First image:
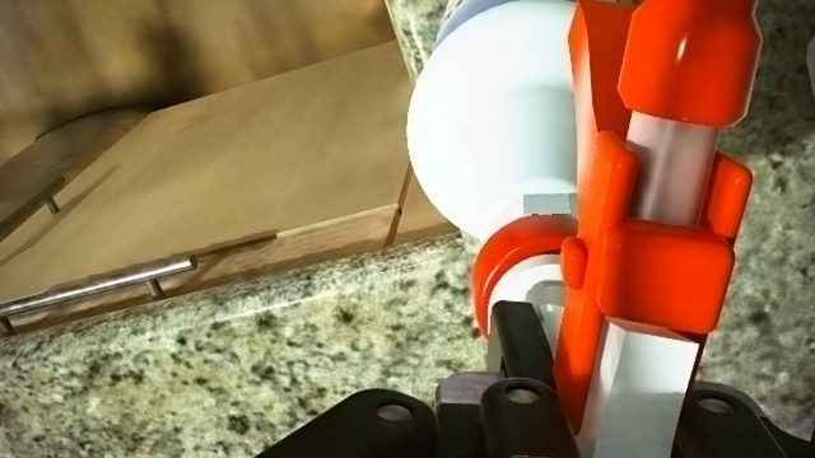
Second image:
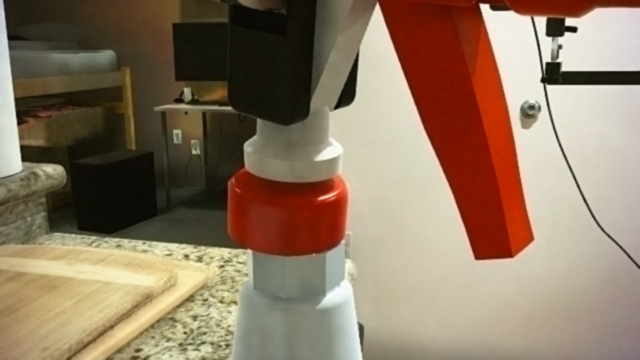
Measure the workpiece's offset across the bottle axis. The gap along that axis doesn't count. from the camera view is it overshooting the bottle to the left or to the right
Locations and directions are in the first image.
to the left

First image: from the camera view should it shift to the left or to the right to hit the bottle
to the right

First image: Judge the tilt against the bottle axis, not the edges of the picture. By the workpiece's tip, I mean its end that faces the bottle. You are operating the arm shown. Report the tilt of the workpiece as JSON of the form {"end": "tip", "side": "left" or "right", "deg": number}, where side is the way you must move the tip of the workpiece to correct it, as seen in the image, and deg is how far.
{"end": "tip", "side": "right", "deg": 6}

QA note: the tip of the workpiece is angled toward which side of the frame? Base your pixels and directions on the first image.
Left

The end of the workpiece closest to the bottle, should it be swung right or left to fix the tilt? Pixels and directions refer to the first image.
It should be swung right.

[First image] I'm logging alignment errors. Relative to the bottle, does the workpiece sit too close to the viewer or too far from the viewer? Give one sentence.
It sits too far from the viewer.

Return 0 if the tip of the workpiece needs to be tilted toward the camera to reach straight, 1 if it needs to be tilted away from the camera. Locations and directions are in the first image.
0

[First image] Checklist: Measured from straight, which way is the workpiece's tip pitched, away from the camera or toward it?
The tip is pitched 6° away from the camera.
